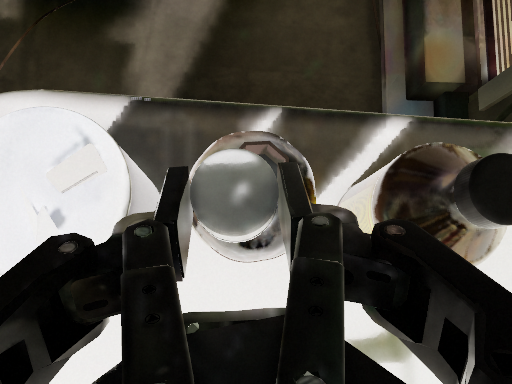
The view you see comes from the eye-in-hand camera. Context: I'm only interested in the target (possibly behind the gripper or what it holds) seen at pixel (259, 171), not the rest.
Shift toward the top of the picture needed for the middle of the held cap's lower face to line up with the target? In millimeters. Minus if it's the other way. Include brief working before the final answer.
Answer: Leading end at (235, 200), target at (259, 171)
Gap along the axis ≈ 6.8 mm
Pushed straight on, it lands at (235, 202)
Its miss has a component of 31.9 px toward the bottom of the picture
Scale that way ≈ 2.57 px/mm
Offset = 31.9 / 2.57 = 12.4 mm
Answer: +12.4
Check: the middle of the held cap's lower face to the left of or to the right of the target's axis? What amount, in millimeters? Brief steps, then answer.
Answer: Leading end at (235, 200), target at (259, 171)
Gap along the axis ≈ 6.8 mm
Pushed straight on, it lands at (235, 202)
Its miss has a component of 23.7 px left
Scale that way ≈ 2.61 px/mm
Offset = 23.7 / 2.61 = 9.1 mm
Answer: Left, 9.1 mm
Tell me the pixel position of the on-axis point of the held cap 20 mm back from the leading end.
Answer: (235, 191)
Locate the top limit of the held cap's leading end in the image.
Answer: (235, 159)
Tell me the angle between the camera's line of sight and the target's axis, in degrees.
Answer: 12°
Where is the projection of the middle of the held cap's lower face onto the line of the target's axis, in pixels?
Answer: (260, 167)
